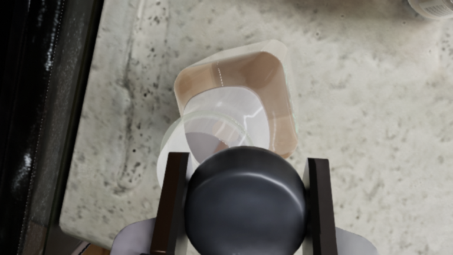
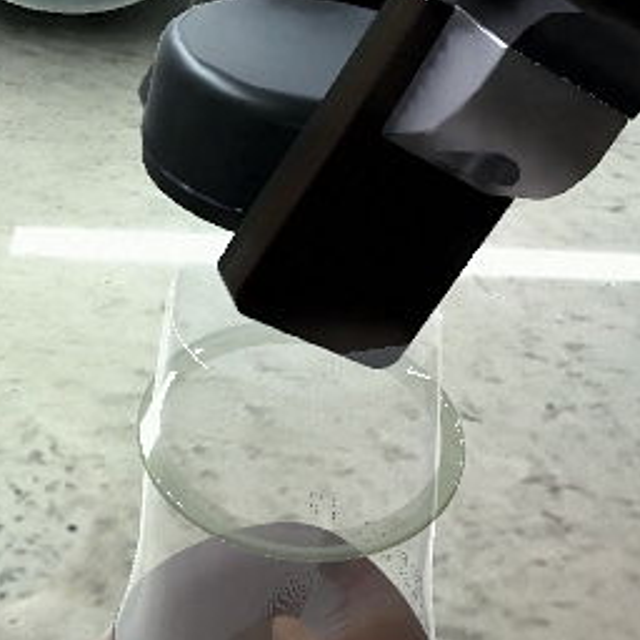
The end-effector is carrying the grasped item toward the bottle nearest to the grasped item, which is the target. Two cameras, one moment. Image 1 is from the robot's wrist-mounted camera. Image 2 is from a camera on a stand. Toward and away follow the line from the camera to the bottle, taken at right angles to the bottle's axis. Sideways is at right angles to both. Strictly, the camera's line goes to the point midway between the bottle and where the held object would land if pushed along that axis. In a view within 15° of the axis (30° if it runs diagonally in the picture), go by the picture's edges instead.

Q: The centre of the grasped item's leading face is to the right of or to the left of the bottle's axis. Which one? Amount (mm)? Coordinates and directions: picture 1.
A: Right, 18.4 mm

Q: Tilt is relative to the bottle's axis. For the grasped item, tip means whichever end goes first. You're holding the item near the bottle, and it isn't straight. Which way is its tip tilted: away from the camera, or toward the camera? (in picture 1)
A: toward

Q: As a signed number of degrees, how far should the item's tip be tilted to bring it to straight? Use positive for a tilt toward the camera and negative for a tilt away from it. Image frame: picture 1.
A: -6°

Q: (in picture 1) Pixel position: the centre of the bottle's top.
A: (197, 174)

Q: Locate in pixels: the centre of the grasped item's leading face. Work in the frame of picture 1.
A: (246, 197)

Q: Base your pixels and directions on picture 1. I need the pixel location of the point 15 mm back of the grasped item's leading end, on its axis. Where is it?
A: (244, 224)

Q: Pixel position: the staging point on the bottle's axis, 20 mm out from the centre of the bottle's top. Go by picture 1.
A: (183, 197)

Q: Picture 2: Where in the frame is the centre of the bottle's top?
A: (303, 302)

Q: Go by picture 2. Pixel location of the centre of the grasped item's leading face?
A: (301, 172)

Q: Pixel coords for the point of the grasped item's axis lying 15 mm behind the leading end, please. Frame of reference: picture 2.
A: (323, 57)

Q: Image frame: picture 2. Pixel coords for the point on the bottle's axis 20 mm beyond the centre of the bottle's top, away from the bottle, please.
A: (315, 151)

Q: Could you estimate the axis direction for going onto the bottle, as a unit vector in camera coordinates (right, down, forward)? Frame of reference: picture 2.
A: [0.01, 0.83, 0.56]

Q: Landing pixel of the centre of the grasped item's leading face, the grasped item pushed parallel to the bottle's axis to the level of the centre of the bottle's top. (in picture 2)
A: (298, 207)

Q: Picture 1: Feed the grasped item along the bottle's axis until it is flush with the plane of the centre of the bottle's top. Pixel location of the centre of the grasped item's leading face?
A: (247, 191)

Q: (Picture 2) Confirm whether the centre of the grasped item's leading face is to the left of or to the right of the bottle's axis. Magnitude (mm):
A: Left, 1.3 mm

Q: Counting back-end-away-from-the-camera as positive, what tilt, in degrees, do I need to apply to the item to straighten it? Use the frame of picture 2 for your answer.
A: -8 degrees

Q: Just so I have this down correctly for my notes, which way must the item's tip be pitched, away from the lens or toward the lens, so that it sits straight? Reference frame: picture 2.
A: Away
